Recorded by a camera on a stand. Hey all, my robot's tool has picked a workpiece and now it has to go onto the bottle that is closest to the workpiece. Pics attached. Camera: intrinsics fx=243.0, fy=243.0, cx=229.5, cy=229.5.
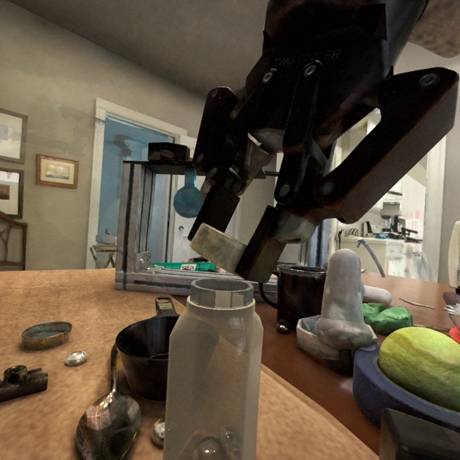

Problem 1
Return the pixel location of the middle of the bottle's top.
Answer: x=222, y=283
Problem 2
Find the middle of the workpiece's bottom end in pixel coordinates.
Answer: x=220, y=263
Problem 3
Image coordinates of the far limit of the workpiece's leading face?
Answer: x=220, y=259
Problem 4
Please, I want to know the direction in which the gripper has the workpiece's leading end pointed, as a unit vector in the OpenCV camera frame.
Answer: [-0.49, 0.87, -0.03]
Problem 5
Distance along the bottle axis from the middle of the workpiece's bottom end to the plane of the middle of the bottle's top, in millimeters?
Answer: 11.5 mm
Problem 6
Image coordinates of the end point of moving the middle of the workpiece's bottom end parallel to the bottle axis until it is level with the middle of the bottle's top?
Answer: x=219, y=283
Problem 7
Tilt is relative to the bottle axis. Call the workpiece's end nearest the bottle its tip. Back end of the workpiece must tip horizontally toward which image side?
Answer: Left
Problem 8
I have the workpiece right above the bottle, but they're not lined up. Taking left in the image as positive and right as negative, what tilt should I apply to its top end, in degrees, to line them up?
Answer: 26°
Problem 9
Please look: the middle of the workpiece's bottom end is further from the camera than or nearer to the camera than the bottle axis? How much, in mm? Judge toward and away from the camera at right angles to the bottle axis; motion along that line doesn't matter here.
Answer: Can't tell exactly from this view: probably between 8.0 mm nearer and 3.0 mm further. A closer look or another angle would help.
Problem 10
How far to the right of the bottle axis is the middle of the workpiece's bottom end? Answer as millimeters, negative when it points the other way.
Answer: -1.5
